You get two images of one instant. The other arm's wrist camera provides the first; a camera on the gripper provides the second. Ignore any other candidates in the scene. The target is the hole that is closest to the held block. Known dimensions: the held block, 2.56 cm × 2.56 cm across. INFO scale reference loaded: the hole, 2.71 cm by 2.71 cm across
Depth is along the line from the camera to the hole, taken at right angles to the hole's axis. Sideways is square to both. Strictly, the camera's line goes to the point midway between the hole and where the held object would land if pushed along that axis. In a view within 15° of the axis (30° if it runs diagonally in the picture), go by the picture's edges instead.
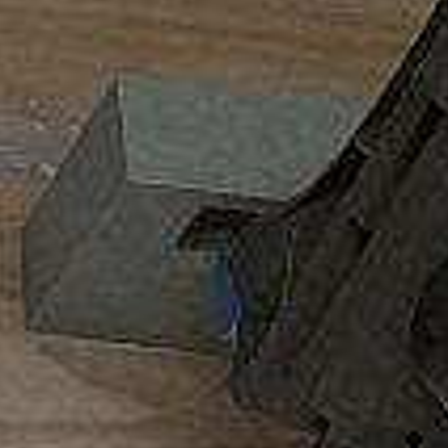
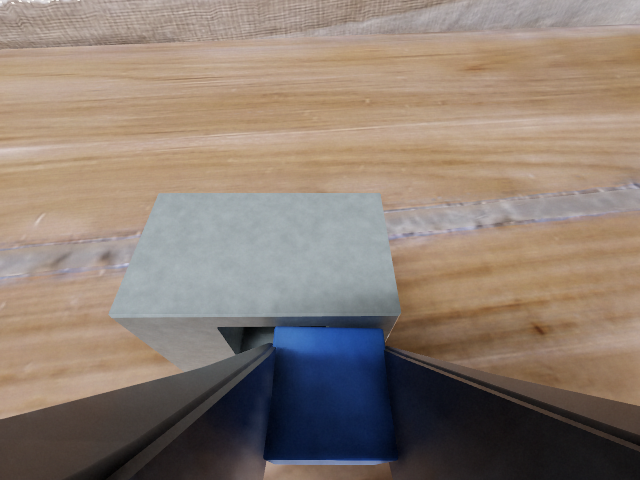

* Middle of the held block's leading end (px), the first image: [283, 245]
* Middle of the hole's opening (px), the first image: [230, 241]
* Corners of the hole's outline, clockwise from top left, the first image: [203, 205], [306, 218], [255, 276], [158, 264]
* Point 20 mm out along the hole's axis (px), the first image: [238, 300]
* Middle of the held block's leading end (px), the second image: [326, 344]
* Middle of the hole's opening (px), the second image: [278, 344]
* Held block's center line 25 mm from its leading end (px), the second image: [327, 459]
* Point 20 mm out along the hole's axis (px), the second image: [272, 429]
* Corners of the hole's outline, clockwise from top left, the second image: [216, 326], [329, 326], [326, 358], [238, 359]
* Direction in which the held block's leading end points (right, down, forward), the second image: [0.00, -0.79, 0.61]
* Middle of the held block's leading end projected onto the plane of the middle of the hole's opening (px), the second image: [326, 341]
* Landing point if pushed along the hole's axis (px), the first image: [282, 242]
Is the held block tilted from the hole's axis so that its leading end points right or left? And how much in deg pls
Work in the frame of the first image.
0 deg
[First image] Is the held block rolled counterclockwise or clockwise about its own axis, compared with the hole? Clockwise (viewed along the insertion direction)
Clockwise
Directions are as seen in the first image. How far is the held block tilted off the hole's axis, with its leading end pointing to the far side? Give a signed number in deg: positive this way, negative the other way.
1
